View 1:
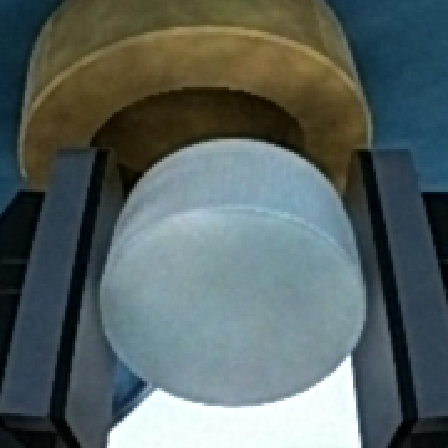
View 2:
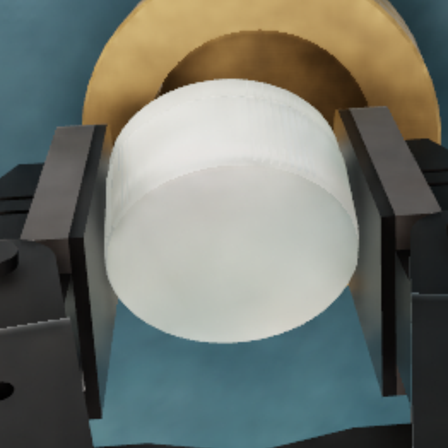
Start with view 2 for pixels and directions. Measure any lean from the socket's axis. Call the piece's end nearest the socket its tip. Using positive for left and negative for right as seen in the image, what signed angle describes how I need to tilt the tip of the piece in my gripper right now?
-11°

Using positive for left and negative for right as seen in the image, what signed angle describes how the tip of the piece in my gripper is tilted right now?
11°

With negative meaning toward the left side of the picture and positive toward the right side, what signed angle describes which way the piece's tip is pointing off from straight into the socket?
-11°

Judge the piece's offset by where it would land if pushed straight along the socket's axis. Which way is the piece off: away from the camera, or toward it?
away

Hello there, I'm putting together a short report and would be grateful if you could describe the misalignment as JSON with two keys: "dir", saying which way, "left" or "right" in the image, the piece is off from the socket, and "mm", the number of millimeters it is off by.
{"dir": "left", "mm": 4}

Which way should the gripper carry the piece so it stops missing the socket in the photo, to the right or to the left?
It should carry it to the right.

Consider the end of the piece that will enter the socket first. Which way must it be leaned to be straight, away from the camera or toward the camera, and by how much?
Away from the camera, 22°
